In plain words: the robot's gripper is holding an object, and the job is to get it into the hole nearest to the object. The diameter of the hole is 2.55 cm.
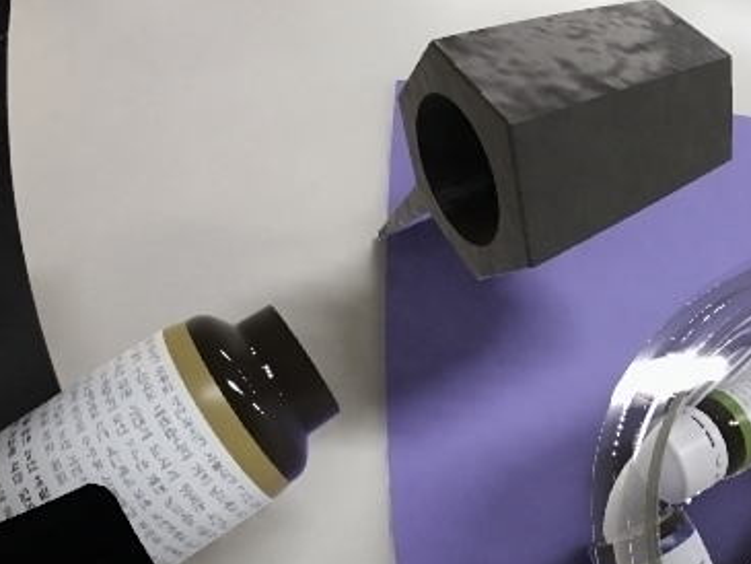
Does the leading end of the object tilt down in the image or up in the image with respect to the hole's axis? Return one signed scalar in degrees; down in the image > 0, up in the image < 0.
-7.1
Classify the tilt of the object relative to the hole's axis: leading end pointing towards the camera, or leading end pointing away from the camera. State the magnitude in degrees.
away, 7.4°
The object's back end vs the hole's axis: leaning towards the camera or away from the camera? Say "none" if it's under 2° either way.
towards
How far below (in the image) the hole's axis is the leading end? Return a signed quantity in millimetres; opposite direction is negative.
+15.5
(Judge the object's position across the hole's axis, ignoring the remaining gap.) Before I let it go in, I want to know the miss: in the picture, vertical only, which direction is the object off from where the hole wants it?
Down
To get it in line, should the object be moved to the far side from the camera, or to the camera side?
To the far side from the camera, 7.7 mm.
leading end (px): (302, 359)
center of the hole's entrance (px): (453, 171)
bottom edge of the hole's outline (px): (485, 246)
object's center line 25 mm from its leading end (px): (143, 463)
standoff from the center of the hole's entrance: 32.5 mm
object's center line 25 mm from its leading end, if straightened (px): (135, 434)
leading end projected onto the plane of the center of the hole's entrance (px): (513, 258)
